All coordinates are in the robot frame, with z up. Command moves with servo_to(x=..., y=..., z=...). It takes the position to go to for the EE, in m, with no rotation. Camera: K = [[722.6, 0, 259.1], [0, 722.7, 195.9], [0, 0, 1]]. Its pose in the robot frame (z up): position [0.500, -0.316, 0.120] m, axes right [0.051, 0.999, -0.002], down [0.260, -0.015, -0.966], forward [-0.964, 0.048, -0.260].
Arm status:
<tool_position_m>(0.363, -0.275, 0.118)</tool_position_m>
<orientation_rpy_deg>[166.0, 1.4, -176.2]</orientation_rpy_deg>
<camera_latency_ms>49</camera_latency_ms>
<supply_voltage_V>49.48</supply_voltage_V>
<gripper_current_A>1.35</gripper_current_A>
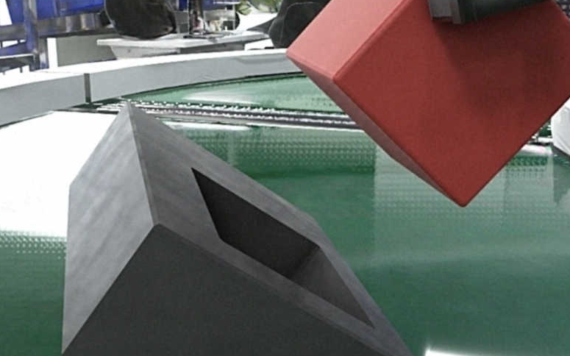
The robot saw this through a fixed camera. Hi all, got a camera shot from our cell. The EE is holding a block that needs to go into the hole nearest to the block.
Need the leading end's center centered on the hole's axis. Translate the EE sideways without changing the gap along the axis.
servo_to(x=0.363, y=-0.275, z=0.118)
